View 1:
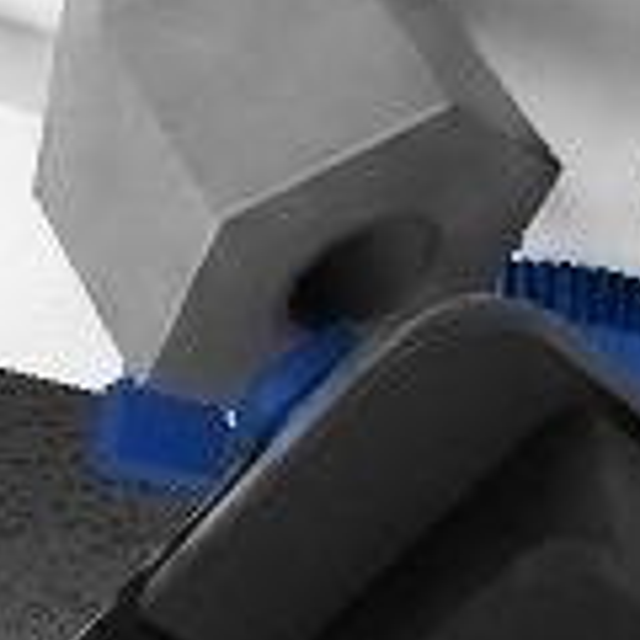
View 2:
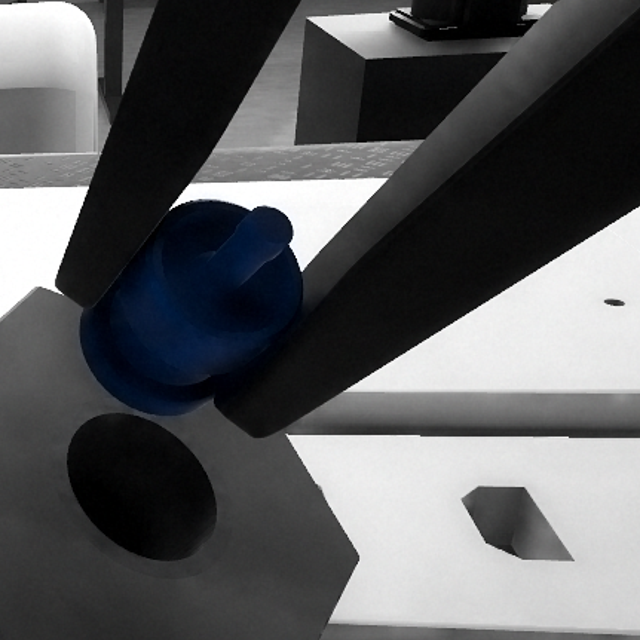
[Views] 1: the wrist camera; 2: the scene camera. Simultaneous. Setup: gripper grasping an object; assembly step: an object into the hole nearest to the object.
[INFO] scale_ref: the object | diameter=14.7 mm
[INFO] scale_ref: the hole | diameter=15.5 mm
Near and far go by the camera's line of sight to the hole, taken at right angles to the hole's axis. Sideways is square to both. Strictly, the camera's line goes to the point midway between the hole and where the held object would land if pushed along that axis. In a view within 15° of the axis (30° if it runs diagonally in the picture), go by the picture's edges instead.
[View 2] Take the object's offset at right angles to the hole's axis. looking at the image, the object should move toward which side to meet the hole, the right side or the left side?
the right side

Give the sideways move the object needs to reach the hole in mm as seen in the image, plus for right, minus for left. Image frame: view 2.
+8 mm

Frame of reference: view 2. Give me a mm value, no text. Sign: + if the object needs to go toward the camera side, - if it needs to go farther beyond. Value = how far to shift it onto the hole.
7

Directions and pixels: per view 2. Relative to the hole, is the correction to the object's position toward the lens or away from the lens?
Toward the lens

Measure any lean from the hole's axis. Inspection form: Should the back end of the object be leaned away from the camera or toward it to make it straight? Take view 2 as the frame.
The back end should be leaned 17° away from the camera.

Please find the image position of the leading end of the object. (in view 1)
[291, 370]

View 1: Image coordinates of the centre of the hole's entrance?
[357, 278]

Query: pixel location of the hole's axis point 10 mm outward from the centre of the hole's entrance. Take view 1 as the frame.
[407, 355]

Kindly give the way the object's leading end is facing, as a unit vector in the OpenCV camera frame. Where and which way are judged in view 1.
[-0.62, -0.73, 0.28]

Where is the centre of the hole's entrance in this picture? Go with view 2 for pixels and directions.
[142, 483]

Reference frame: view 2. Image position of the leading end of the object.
[152, 343]

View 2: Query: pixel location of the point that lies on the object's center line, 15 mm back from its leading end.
[226, 270]

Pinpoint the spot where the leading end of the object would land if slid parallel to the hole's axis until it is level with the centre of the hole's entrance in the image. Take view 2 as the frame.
[115, 385]

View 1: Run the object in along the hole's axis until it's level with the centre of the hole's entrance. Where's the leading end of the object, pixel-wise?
[257, 313]

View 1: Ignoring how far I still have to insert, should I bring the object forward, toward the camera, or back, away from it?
I should bring it back.

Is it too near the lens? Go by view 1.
Yes
